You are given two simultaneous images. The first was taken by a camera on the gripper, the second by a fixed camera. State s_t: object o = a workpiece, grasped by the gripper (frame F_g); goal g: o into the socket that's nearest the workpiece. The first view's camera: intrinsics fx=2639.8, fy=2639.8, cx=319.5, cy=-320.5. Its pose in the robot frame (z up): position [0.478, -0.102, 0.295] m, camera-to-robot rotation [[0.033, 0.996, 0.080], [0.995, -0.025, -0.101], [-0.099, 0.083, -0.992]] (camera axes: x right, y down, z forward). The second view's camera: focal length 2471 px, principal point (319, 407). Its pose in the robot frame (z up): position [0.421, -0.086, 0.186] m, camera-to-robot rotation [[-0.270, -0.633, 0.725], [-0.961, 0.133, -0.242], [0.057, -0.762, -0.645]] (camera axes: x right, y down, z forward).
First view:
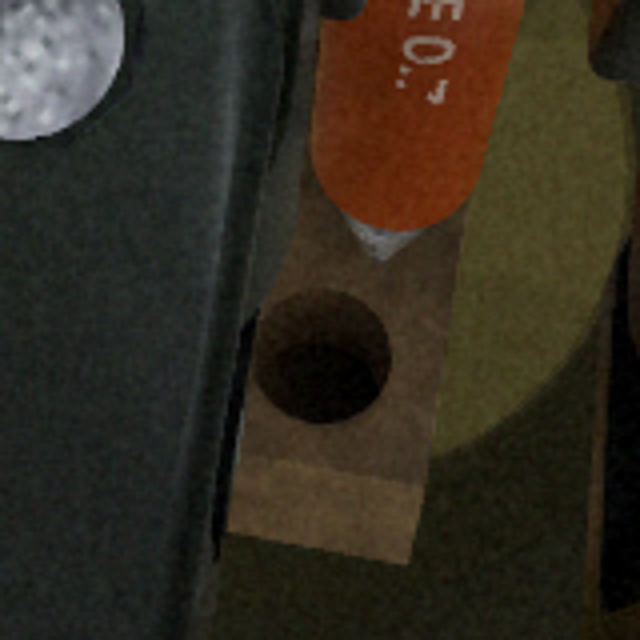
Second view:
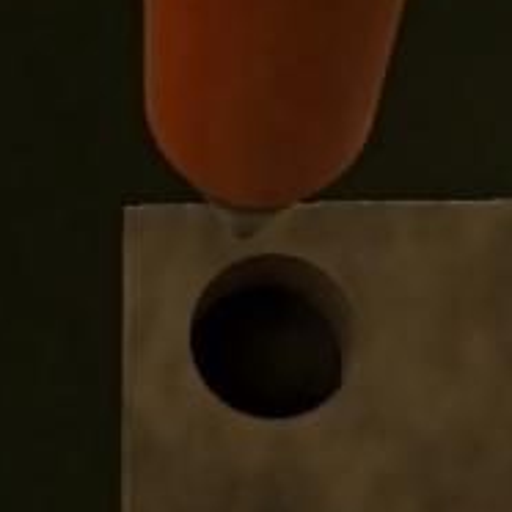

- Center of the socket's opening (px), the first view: (321, 355)
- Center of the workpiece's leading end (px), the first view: (377, 254)
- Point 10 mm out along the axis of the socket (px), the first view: (327, 309)
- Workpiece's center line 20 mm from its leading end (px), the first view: (394, 161)
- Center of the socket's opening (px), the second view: (273, 335)
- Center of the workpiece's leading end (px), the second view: (243, 227)
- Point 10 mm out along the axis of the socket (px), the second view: (282, 310)
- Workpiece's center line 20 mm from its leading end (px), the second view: (258, 115)
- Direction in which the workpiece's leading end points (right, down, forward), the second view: [-0.07, 0.23, 0.97]
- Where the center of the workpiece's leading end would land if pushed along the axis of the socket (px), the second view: (224, 309)
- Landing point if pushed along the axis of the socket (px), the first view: (357, 385)
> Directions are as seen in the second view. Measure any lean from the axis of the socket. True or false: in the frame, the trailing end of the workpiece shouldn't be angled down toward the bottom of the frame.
False
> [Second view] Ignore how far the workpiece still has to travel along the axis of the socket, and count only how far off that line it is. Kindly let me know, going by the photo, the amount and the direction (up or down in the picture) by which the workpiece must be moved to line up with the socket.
Down, 1.9 mm
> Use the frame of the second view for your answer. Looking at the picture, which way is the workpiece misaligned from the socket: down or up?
Up
